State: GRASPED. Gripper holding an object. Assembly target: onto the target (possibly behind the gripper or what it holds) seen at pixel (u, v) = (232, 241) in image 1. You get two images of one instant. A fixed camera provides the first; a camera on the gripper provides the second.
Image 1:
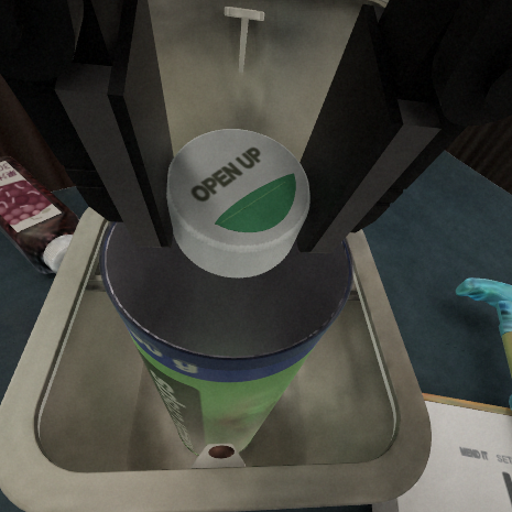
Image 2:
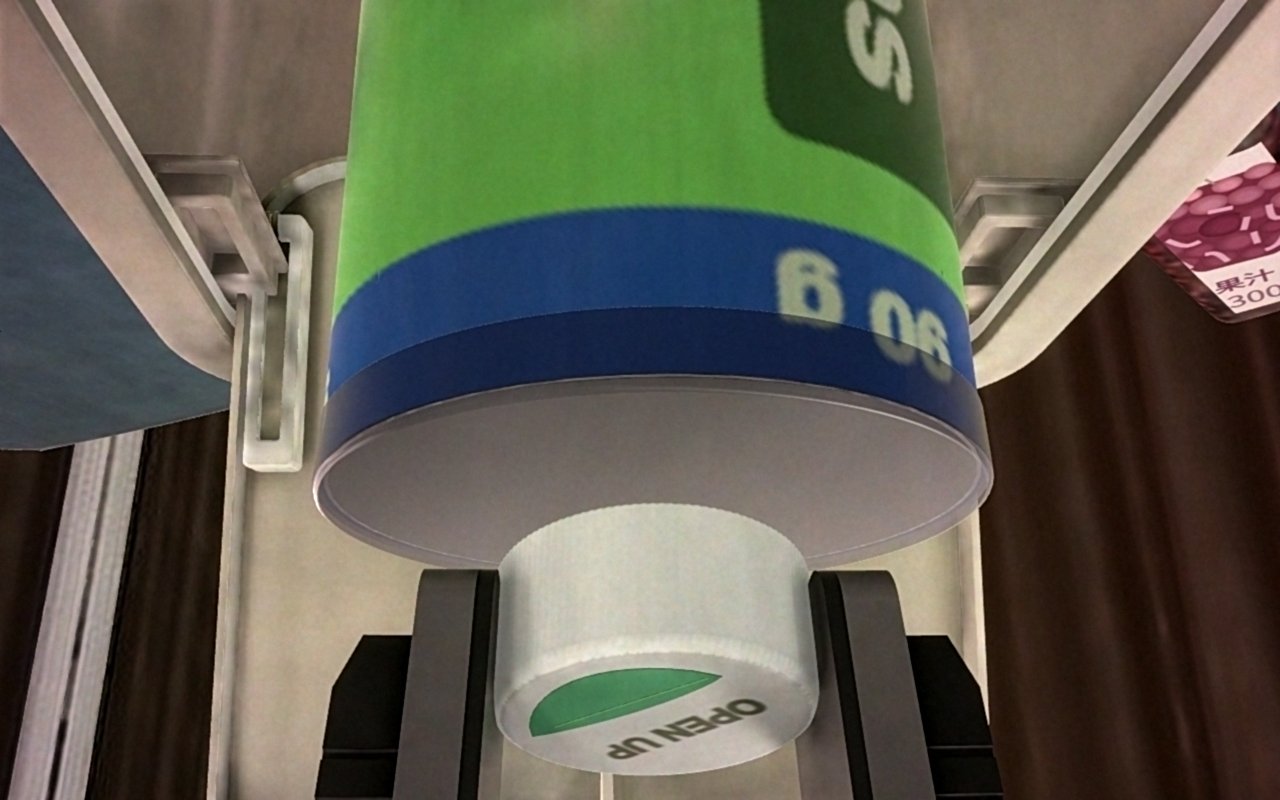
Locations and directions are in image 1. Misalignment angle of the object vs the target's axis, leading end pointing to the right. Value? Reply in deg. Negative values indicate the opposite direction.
-2

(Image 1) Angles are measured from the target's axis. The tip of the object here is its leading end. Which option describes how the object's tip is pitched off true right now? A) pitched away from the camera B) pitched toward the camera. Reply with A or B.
A

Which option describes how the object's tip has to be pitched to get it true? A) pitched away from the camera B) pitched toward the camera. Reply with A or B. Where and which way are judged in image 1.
B
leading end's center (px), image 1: x=235, y=220
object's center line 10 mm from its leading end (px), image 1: x=238, y=195
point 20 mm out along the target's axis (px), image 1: x=238, y=175
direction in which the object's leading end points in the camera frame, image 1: [-0.13, 0.32, 0.94]
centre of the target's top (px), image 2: x=652, y=513
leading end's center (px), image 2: x=651, y=585
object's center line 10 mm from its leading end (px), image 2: x=654, y=680
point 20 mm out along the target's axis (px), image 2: x=656, y=716
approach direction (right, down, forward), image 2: [-0.01, -0.93, 0.37]
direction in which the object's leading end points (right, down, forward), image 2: [-0.02, -0.79, 0.61]
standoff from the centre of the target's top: 7 mm
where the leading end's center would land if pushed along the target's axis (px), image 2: x=650, y=513
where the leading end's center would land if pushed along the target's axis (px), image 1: x=233, y=241

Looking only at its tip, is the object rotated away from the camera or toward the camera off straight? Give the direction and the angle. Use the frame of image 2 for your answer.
Away from the camera, 16°
